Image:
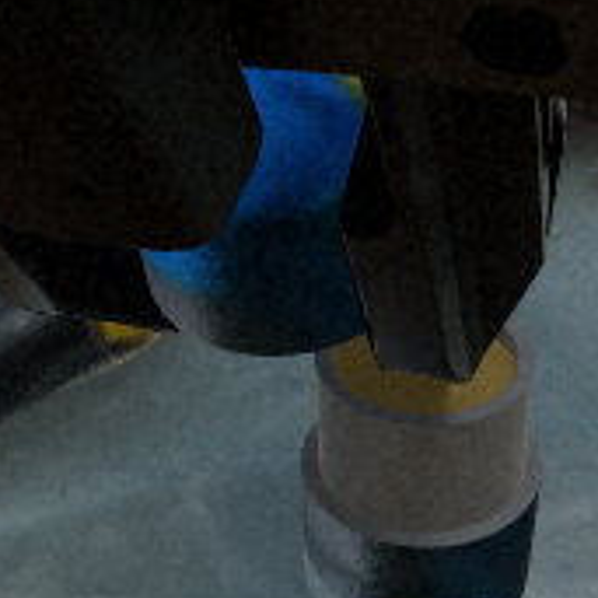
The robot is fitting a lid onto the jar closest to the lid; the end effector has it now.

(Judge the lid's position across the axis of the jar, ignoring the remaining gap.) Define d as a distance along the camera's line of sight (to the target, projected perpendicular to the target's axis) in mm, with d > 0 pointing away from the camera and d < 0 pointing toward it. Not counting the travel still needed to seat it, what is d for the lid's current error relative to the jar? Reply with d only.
5

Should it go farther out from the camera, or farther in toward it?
Farther in toward the camera, 5 mm.

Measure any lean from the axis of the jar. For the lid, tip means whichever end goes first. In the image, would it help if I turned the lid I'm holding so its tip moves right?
No

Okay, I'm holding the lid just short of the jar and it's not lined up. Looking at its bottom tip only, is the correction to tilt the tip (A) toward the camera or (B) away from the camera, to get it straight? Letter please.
A

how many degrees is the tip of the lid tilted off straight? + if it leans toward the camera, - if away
-12°
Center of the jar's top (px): (424, 352)
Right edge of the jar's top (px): (535, 351)
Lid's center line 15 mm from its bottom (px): (267, 159)
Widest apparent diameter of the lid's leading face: 276 px
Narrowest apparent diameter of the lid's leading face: 192 px
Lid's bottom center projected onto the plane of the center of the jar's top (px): (291, 330)
